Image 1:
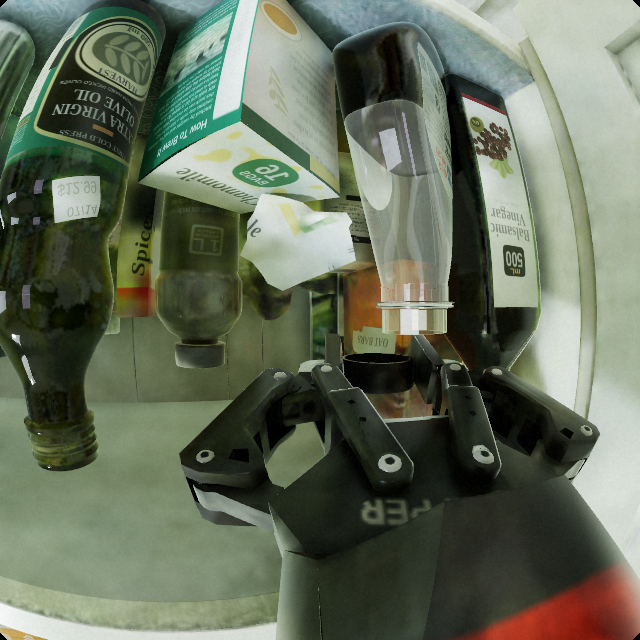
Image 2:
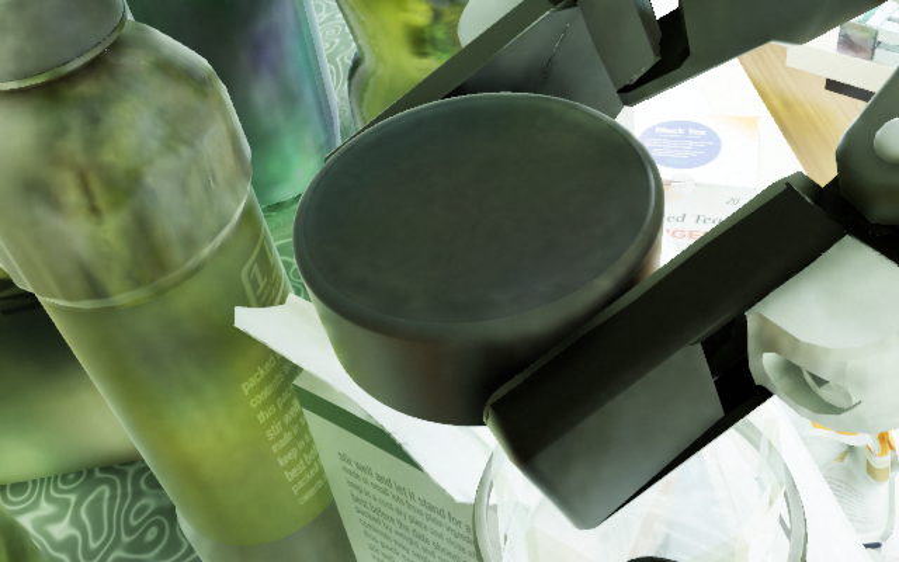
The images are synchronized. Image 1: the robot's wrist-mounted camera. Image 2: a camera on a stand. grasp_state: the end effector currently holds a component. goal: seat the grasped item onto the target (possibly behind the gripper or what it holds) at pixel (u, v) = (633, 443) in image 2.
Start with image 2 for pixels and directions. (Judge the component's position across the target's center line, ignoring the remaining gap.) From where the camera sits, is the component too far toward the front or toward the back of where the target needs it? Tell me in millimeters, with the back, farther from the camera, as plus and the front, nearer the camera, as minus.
+12.9 mm
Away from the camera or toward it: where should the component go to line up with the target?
Toward it
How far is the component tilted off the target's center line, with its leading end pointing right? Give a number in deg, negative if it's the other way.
1
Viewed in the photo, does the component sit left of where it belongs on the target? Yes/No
Yes
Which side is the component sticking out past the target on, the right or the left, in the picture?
left
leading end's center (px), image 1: (377, 357)
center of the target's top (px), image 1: (414, 332)
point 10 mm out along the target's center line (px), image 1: (414, 352)
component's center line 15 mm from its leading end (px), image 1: (376, 384)
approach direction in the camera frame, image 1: [-0.01, -1.00, -0.02]
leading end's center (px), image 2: (490, 296)
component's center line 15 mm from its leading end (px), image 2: (473, 198)
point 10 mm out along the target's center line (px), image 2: (633, 390)
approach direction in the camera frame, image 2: [0.14, 0.70, 0.70]
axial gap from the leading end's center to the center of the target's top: 13.2 mm
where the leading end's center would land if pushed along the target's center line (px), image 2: (502, 367)
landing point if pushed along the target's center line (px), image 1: (377, 332)
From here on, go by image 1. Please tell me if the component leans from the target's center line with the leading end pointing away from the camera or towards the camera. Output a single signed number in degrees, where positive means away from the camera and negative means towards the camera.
-1
